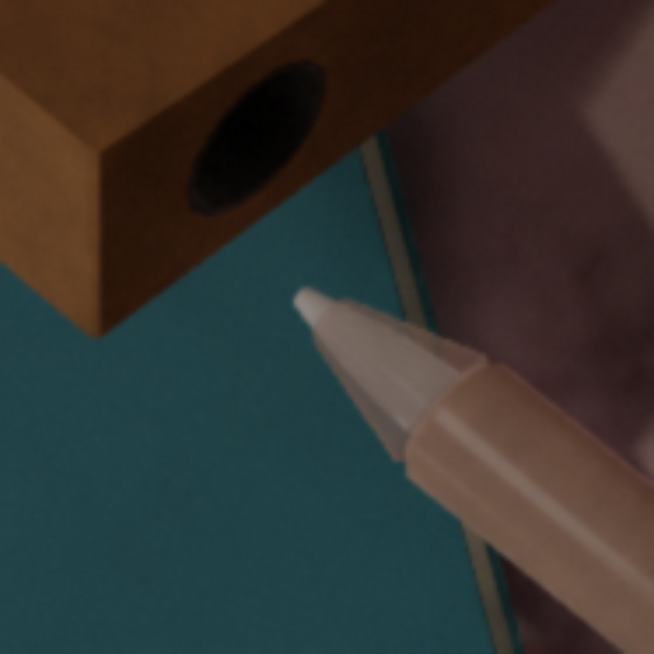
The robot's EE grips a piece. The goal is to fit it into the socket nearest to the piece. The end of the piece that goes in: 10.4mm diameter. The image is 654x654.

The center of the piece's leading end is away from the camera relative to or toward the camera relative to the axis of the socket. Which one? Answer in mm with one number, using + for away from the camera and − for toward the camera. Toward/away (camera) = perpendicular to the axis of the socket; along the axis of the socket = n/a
7.1
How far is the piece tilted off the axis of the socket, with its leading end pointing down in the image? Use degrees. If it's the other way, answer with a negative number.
1
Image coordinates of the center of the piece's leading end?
[300, 295]
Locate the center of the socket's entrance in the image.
[258, 139]
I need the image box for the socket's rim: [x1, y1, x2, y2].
[194, 70, 318, 206]
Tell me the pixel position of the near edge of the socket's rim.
[230, 113]
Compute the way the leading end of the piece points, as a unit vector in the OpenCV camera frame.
[-0.78, -0.62, 0.07]
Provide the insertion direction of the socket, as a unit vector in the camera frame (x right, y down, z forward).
[-0.77, -0.63, 0.08]
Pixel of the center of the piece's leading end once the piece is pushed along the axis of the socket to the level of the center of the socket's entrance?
[229, 236]
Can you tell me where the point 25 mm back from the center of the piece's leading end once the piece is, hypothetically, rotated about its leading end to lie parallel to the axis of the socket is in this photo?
[569, 518]
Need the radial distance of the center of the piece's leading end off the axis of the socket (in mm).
9.6 mm
